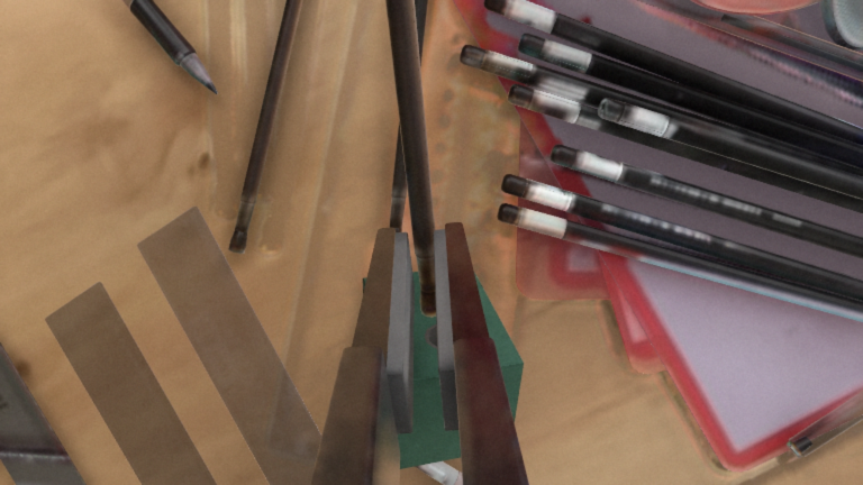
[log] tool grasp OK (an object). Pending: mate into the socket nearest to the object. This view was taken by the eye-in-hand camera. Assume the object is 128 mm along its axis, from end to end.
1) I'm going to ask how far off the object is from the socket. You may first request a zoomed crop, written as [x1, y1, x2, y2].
[310, 200, 500, 390]
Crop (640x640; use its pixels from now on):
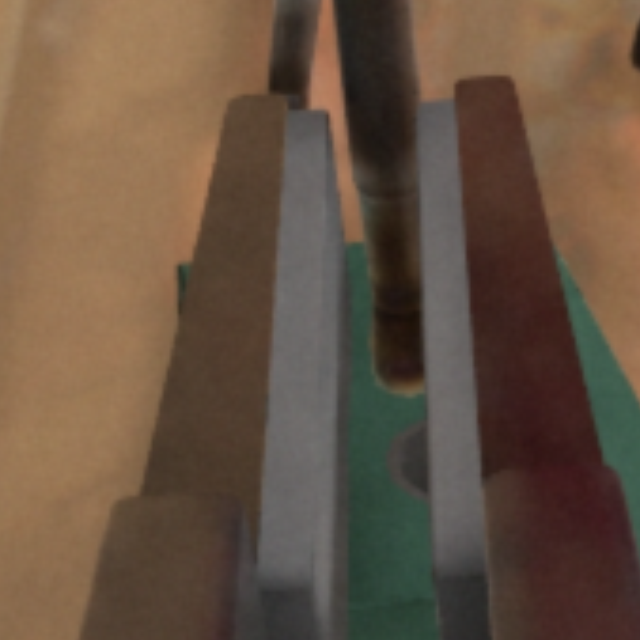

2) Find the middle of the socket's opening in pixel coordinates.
(452, 460)

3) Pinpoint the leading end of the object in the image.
(410, 371)

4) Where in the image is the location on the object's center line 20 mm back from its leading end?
(389, 165)

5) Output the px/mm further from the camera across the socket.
7.9

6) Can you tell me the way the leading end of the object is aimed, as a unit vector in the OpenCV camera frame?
[0.08, 0.83, 0.55]

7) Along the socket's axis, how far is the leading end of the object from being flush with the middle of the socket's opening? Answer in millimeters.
12 mm

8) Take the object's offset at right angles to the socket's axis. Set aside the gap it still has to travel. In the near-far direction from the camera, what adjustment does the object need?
Move it farther from the camera.

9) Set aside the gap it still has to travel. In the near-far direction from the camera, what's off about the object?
It's too near the camera.

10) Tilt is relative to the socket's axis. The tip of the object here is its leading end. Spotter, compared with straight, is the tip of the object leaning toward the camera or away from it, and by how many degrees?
Away from the camera, 2°

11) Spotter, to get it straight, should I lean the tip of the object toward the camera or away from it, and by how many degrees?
Toward the camera, 2°

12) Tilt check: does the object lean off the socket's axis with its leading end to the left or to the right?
right

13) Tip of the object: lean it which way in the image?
Left

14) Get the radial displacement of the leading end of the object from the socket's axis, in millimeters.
5
